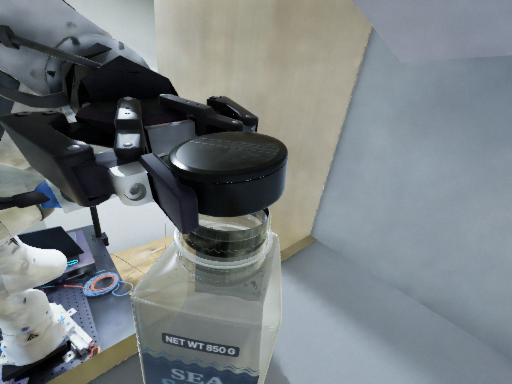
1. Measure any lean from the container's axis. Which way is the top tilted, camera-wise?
Toward the camera.
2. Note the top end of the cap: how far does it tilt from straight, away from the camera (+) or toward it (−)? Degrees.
-10°
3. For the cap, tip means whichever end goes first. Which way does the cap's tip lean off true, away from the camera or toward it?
Away
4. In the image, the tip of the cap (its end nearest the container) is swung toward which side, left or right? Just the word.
right
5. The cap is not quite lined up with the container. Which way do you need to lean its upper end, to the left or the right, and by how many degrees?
To the right, 10°
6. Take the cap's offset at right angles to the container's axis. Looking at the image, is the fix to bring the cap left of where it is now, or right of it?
The fix is to bring it left.
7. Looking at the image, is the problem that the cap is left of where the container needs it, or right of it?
It's right of it.
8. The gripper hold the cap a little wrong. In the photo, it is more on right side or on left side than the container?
Right side
